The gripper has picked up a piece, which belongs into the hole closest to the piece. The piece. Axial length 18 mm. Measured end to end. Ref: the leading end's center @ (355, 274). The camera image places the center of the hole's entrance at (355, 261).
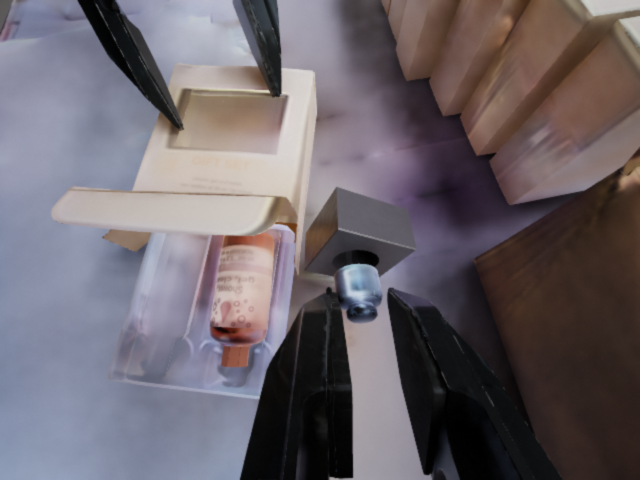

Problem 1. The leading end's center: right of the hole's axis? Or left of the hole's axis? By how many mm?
0.4 mm left
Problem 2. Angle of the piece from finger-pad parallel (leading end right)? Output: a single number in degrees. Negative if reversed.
-4.0
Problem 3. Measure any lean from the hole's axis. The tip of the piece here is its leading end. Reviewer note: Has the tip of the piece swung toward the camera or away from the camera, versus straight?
The tip has swung 2.5° away from the camera.
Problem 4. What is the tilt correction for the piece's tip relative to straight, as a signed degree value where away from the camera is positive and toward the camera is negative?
-2.5°
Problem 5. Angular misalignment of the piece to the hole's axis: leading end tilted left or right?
left
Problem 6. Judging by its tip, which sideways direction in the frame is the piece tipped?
Left
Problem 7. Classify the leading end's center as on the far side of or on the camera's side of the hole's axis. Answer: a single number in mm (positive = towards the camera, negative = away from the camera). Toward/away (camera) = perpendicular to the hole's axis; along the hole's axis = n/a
0.9
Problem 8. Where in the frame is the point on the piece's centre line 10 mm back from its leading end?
(359, 297)
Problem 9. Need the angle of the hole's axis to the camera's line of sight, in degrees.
60.3
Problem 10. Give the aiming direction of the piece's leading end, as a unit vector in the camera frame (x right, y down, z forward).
[-0.06, -0.79, 0.61]
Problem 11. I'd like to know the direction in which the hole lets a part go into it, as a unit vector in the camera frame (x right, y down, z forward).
[0.00, -0.83, 0.57]
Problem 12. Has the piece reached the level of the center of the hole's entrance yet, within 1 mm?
no
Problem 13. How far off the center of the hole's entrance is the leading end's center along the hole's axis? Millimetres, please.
6.4 mm
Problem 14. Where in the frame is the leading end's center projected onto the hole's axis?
(356, 275)
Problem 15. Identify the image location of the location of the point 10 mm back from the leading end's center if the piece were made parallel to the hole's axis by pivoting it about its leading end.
(357, 298)
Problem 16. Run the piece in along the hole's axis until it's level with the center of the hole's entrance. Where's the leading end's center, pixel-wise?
(354, 260)
